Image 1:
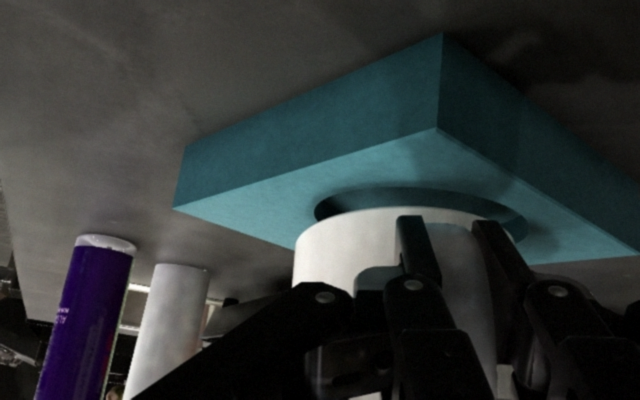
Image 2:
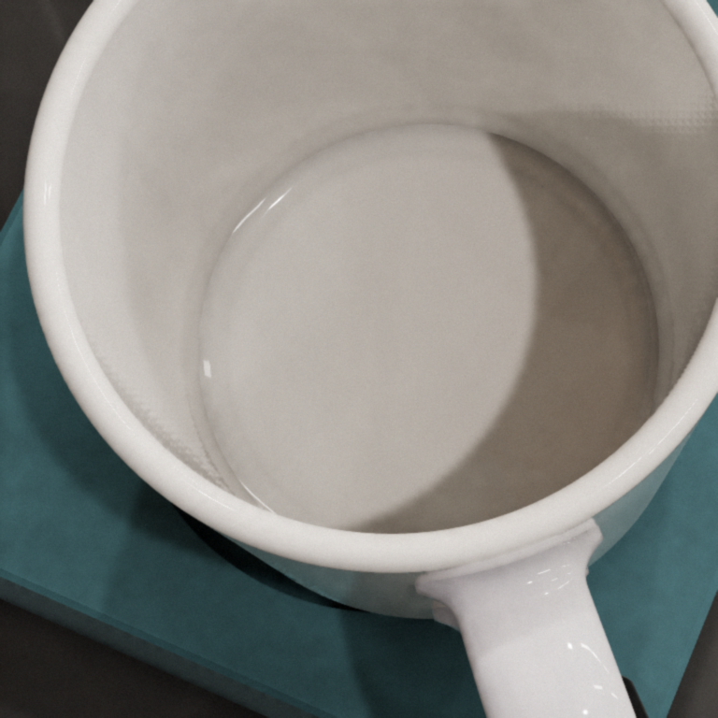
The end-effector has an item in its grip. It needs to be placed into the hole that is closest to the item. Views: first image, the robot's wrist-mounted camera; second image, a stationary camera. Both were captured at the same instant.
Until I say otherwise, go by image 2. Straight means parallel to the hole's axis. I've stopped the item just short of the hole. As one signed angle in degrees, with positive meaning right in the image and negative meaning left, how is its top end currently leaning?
-3°
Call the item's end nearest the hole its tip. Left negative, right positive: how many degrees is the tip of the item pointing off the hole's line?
3°
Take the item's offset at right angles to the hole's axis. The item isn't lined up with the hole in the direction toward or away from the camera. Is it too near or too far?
Too near
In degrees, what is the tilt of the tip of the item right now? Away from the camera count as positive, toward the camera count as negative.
+7°
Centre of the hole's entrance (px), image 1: [418, 225]
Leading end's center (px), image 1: [402, 250]
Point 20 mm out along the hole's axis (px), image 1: [414, 273]
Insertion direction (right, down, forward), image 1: [0.13, -0.94, 0.33]
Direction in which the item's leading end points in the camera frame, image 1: [0.04, -0.90, 0.43]
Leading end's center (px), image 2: [429, 358]
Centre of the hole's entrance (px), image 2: [384, 361]
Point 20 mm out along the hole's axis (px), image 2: [381, 323]
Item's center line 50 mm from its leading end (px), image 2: [414, 295]
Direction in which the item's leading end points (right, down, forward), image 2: [0.08, 0.18, 0.98]
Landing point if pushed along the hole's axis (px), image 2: [430, 381]
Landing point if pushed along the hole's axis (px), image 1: [405, 219]
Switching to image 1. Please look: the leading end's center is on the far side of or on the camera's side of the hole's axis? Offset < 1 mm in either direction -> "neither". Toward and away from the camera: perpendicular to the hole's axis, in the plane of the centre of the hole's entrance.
Camera's side
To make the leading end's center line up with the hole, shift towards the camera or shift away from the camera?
Away
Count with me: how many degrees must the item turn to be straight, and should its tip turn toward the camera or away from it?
6 degrees, toward the camera.
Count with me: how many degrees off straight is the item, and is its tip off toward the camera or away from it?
6 degrees, away from the camera.
